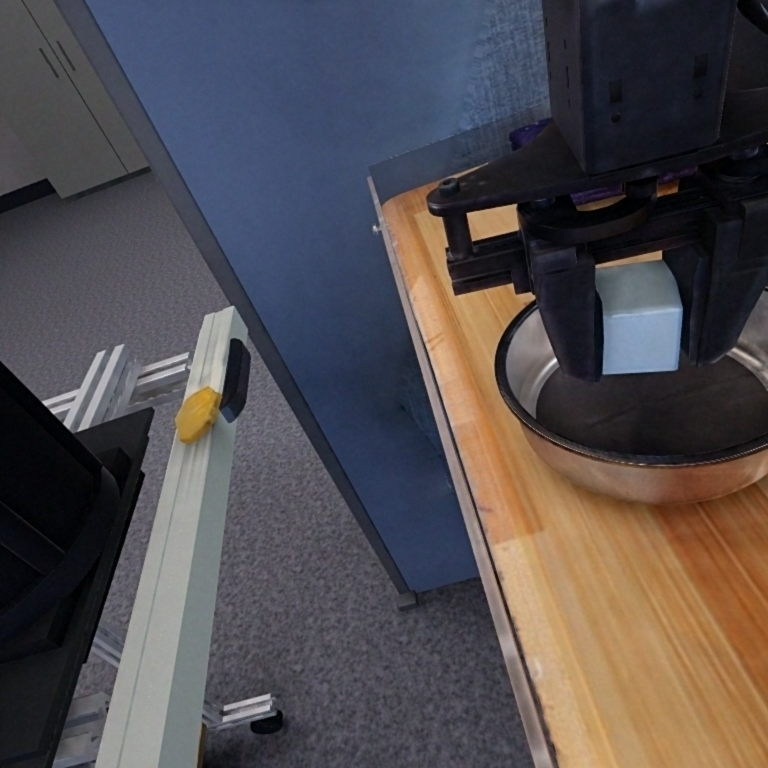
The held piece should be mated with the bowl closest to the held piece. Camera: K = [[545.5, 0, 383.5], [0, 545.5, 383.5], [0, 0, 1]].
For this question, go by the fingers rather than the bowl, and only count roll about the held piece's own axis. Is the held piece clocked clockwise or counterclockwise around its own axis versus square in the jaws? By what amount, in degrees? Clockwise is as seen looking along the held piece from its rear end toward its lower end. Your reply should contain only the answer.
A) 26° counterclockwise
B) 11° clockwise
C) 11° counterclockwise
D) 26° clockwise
B
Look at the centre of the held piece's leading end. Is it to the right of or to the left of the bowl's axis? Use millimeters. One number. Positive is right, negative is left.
-4.4
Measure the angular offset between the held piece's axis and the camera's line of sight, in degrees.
48
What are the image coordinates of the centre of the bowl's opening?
(645, 345)
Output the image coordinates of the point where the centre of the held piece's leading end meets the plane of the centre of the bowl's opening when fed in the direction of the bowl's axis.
(630, 349)
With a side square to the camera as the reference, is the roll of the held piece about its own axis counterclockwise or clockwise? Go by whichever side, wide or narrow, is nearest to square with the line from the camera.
Counterclockwise
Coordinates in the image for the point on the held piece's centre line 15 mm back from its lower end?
(630, 309)
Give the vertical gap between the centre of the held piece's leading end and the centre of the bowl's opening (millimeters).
1.2
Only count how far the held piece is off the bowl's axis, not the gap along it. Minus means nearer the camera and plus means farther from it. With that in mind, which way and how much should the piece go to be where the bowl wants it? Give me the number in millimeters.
+2.0 mm
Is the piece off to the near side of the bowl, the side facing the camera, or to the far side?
near
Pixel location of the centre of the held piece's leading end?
(630, 347)
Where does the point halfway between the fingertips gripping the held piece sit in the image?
(634, 354)
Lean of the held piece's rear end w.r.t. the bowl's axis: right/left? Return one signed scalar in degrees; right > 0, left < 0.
1
